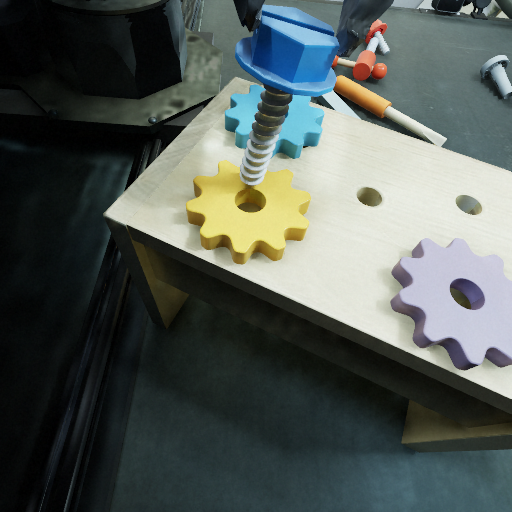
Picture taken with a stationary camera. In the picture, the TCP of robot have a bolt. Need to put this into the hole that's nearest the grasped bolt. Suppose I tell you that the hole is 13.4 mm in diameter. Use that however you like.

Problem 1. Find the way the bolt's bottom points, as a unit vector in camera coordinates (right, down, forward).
[-0.26, 0.58, 0.77]

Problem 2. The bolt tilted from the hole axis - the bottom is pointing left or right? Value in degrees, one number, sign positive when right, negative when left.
-10

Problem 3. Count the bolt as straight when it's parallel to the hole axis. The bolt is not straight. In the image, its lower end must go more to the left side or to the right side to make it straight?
right

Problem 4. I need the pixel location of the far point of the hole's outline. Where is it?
[251, 188]

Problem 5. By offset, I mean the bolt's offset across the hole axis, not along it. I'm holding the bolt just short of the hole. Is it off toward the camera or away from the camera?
It's off away from the camera.

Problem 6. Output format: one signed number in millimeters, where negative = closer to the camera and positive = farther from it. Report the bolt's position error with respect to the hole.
8.9

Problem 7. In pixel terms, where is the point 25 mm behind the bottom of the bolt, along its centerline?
[266, 127]

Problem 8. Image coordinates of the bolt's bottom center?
[250, 178]

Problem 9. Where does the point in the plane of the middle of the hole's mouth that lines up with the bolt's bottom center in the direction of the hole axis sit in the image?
[249, 184]

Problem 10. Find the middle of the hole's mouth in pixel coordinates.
[250, 200]

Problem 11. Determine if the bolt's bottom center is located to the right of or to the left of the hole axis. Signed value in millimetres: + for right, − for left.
-0.9

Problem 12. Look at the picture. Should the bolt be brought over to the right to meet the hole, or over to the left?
right

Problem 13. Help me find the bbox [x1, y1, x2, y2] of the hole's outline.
[234, 188, 266, 212]

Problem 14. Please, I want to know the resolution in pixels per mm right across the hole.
2.3

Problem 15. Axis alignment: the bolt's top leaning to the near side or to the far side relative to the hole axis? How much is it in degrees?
5° to the far side

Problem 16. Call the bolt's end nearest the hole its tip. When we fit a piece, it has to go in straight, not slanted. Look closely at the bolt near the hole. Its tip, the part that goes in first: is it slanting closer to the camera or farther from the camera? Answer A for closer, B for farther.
A

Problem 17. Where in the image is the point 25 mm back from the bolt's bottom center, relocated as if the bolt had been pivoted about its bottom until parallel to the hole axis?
[254, 128]
